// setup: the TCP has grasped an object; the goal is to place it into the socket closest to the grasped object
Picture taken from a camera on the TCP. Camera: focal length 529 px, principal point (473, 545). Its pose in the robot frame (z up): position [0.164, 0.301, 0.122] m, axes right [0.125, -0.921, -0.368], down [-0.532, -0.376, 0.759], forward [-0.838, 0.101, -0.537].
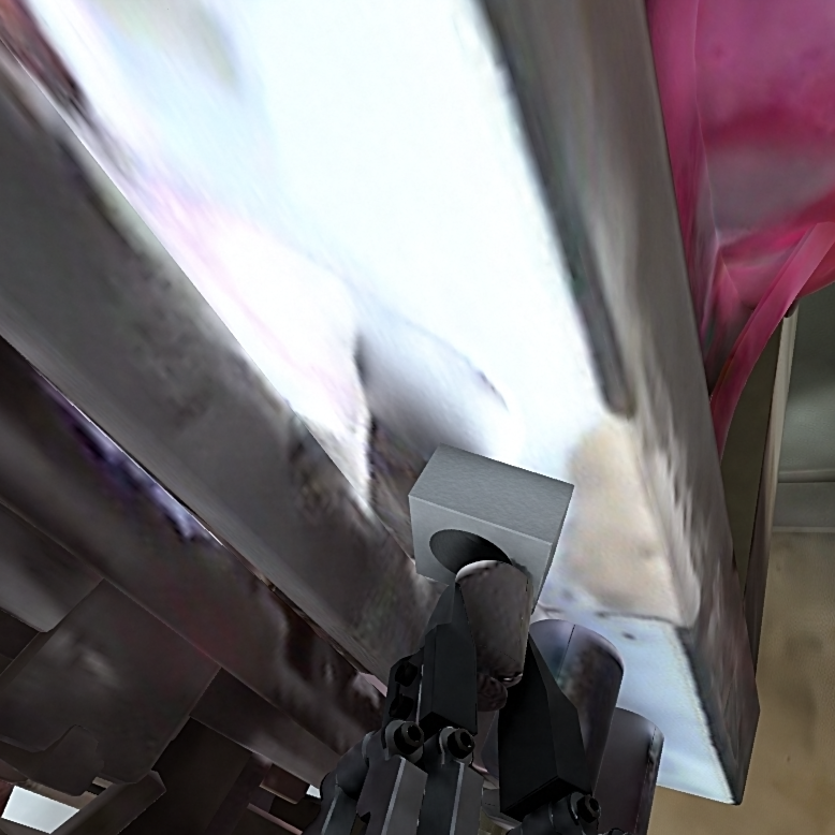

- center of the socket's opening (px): (470, 558)
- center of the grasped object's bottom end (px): (495, 581)
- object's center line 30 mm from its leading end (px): (479, 658)
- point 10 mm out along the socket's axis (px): (459, 581)
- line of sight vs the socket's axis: 59 deg
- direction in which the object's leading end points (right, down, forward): [0.19, -0.72, 0.66]
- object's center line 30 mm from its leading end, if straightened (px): (461, 658)
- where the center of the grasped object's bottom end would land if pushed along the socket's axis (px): (500, 570)

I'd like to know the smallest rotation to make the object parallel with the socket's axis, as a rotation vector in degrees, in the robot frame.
[-9, -8, 0]

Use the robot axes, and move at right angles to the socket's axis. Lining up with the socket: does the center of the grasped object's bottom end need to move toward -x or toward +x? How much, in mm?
-x, 0.4 mm

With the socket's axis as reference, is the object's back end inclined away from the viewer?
no

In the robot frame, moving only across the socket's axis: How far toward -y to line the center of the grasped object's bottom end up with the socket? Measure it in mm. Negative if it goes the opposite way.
-10.9

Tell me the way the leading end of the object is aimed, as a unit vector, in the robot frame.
[-0.14, 0.16, -0.98]

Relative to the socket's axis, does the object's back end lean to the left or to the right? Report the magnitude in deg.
right, 9 deg

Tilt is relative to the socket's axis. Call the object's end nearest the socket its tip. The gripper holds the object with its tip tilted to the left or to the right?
The tip is tilted to the left.
